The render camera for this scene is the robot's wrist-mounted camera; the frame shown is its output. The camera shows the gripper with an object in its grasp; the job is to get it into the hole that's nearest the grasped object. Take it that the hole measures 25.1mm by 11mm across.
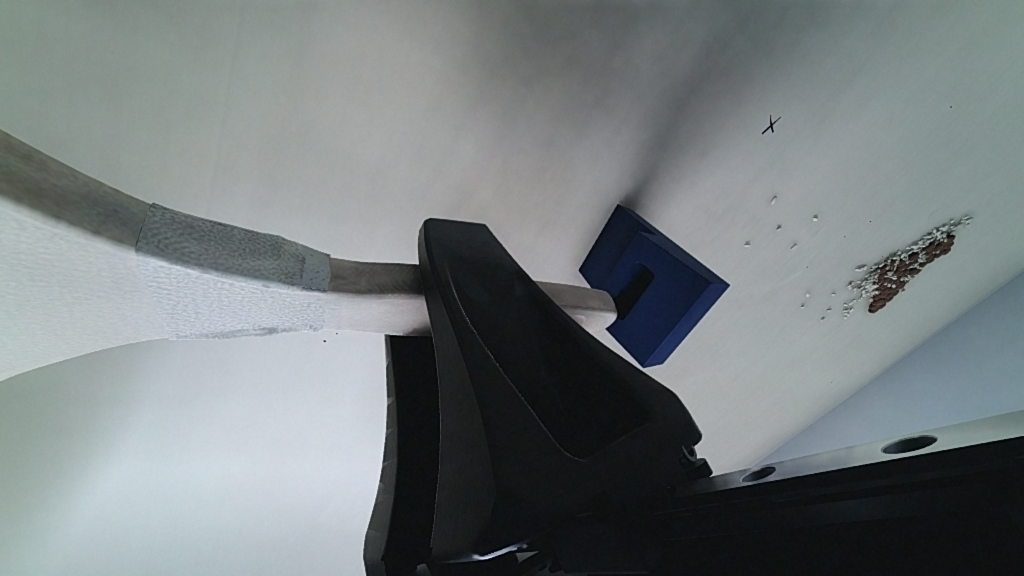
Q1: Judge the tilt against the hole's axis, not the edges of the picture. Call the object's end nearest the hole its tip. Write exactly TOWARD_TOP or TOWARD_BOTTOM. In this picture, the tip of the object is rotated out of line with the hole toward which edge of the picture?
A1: TOWARD_BOTTOM

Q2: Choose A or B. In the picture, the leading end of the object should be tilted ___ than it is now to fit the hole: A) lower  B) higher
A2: B

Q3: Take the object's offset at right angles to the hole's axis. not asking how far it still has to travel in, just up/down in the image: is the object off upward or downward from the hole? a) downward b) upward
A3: a

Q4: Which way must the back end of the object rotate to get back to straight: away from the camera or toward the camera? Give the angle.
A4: Toward the camera, 3.3°

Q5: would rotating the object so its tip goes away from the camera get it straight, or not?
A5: yes

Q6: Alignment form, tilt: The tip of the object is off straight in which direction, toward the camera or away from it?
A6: The tip is off straight by 3.3° toward the camera.

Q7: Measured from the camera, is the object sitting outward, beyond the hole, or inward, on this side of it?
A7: Outward

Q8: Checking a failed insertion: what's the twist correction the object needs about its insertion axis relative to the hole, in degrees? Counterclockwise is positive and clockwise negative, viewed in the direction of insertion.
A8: 20.0°

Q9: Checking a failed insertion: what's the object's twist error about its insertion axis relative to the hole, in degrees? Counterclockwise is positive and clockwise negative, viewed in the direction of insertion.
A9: -20.0°
